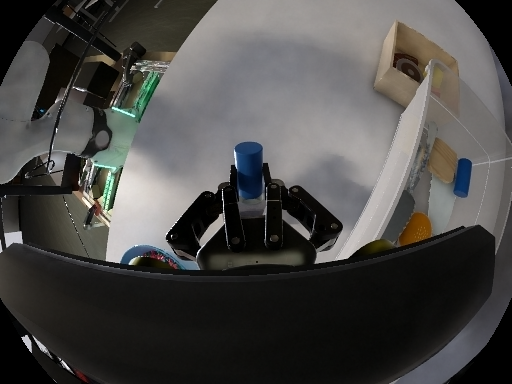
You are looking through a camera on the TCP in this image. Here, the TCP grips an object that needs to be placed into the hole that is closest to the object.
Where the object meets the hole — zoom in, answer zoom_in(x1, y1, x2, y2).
zoom_in(190, 120, 300, 230)
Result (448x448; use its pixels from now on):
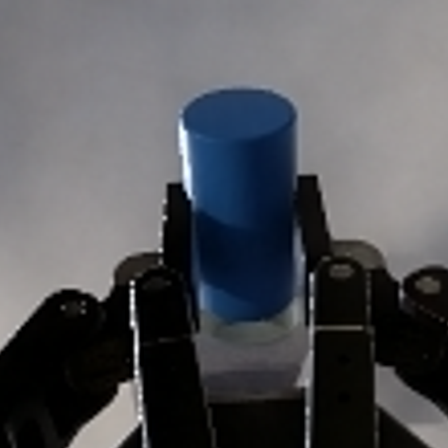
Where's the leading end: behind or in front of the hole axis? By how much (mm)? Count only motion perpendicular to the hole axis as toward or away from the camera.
Hard to tell from this view: somewhere between 1.0 mm behind and 11.0 mm behind. A closer look or another angle would help.
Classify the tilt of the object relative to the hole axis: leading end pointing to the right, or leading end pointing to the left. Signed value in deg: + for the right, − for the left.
-1
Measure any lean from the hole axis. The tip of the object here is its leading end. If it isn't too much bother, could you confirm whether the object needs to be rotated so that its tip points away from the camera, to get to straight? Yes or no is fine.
No
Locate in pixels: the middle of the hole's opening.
(249, 315)
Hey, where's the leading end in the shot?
(247, 290)
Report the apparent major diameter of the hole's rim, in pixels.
103 px
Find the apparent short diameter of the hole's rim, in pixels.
51 px
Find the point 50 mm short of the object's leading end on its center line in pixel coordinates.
(239, 138)
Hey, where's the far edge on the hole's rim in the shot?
(247, 291)
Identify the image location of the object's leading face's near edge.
(249, 325)
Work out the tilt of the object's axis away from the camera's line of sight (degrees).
49 deg
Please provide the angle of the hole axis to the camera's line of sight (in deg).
60 deg
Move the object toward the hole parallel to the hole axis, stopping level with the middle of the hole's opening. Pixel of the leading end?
(248, 308)
